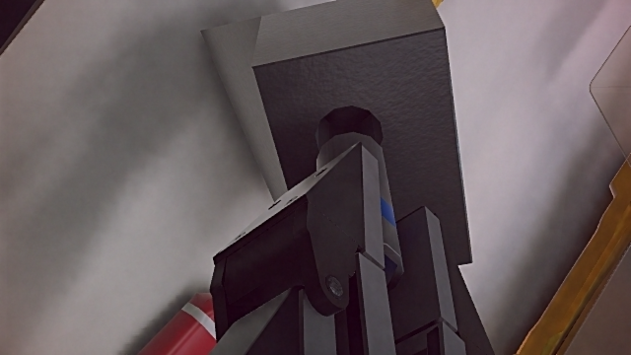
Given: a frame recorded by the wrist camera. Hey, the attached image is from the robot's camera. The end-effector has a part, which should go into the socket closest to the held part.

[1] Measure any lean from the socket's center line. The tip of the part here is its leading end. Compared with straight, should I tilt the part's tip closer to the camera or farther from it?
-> Farther from the camera.
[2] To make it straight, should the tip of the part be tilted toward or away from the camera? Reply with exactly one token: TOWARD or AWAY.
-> AWAY
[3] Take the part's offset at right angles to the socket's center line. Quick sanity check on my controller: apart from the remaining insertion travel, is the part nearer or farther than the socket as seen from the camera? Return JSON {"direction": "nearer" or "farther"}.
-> {"direction": "farther"}
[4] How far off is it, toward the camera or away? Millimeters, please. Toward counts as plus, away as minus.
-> -0.9 mm
